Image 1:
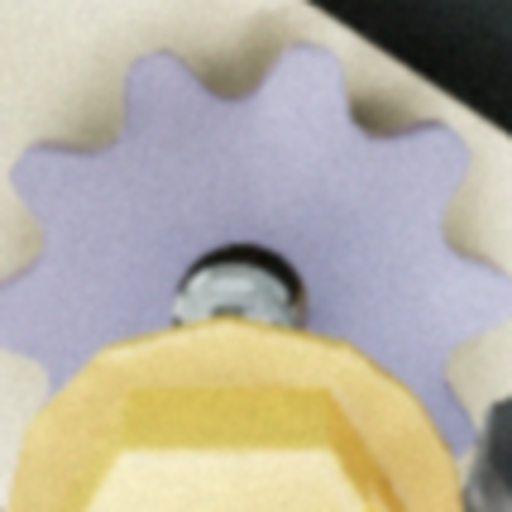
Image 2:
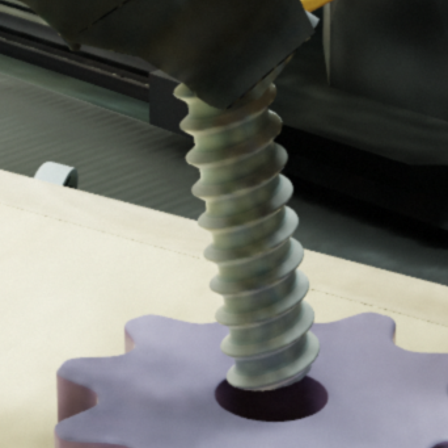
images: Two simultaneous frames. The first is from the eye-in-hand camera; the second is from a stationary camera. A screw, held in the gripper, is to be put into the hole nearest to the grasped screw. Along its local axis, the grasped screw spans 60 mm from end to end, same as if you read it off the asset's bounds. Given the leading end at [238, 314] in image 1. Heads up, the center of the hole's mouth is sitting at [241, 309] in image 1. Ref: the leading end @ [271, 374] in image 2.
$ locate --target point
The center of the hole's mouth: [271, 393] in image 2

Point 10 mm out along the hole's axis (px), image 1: [242, 329]
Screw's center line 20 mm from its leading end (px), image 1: [237, 392]
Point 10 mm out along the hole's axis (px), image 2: [271, 317]
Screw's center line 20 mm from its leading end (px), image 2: [243, 219]
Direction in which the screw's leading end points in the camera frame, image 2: [0.19, 0.95, 0.25]
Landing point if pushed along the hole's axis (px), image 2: [271, 392]
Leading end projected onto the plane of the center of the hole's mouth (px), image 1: [238, 309]
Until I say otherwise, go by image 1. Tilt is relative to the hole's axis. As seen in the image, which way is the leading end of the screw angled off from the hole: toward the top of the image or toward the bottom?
top
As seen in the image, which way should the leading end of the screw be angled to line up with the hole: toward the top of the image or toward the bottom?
bottom
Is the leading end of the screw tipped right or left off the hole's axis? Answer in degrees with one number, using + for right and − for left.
1
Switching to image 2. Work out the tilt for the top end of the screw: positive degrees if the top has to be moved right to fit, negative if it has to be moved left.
+9°
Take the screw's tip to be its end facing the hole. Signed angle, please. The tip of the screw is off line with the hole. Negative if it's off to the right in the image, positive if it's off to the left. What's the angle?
-9°
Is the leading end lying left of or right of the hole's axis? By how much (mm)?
0.0 mm
